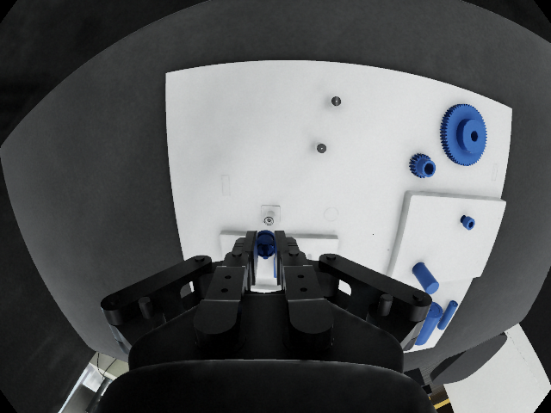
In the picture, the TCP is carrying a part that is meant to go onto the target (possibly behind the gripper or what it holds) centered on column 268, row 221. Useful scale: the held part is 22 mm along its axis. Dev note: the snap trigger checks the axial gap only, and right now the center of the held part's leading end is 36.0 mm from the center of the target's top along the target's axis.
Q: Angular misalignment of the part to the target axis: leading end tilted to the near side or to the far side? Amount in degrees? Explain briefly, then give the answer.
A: If it were straight, the part would be seen about 29° from end-on
It's seen about 36° from end-on
Its rear end leans 36 - 29 = 7° to the far side, so its leading end points to the near side
So: near side, 7°
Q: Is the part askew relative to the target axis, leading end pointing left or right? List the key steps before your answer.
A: Leading end at [265, 237]
20 mm back along its center line: [265, 255]
If it were straight, that would be at [261, 252]
The difference has a component of 4.5 px right
At about 1.54 px/mm, that's 4.5 / 1.54 = 2.9 mm
Its rear end leans asin(2.9 / 20) = 8° that way, so its leading end points left
So: left
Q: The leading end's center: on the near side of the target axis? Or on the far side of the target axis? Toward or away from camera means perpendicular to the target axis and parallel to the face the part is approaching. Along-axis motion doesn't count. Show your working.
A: Leading end at [265, 237], target at [268, 221]
Gap along the axis ≈ 36.0 mm
Pushed straight on, it lands at [270, 218]
Its miss has a component of 3.3 px to the near side
Scale that way ≈ 1.05 px/mm
Offset = 3.3 / 1.05 = 3.1 mm
So: near side
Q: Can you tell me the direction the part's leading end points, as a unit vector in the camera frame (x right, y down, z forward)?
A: [-0.03, -0.47, 0.88]
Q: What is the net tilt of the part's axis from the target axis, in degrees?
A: 10°
